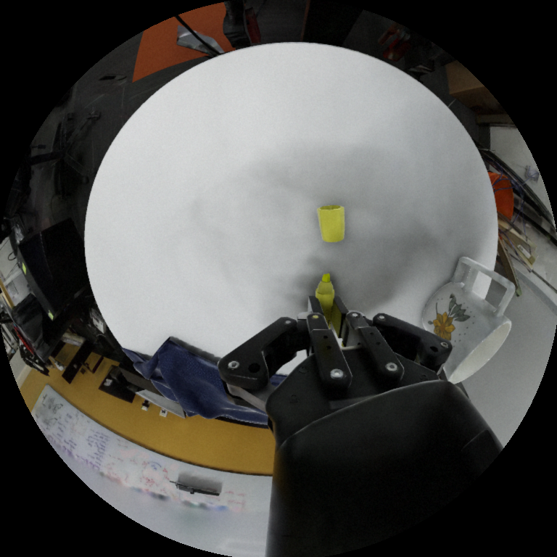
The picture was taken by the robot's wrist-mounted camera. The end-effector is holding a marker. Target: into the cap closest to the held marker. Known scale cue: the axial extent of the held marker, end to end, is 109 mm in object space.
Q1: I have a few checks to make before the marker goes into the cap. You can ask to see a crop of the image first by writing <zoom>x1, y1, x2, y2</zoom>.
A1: <zoom>280, 210, 380, 310</zoom>
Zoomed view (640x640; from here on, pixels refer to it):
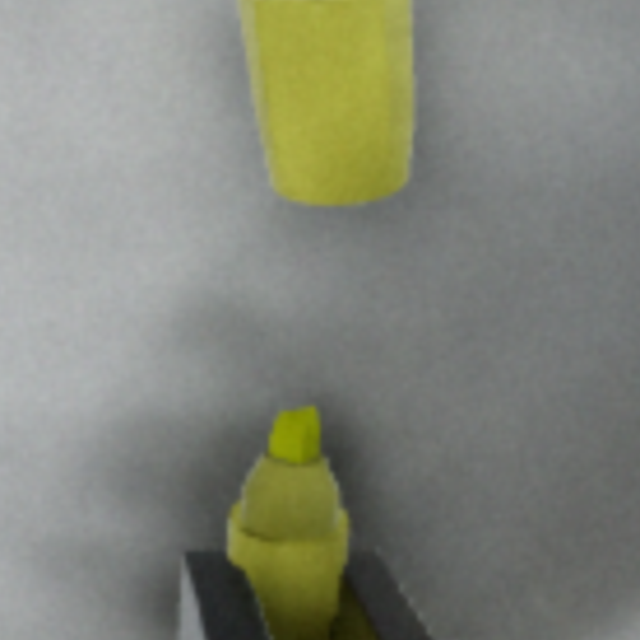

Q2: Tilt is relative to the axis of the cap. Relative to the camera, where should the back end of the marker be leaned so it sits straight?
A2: Away from the camera

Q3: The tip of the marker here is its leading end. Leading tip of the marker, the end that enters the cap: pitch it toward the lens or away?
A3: Toward the lens

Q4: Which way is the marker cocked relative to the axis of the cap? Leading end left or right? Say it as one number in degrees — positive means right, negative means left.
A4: 7

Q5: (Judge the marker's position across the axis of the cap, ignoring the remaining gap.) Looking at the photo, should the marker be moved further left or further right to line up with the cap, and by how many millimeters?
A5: Further right, 6.6 mm

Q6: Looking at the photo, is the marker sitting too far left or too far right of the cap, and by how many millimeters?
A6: Too far left, 6.6 mm
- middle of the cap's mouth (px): x=339, y=180
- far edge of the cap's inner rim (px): x=336, y=159
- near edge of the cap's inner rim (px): x=343, y=203
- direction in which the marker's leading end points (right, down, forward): [-0.03, -0.92, -0.38]
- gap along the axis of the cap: 29.1 mm
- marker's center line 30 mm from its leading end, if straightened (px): x=310, y=591
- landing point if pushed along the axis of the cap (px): x=283, y=186
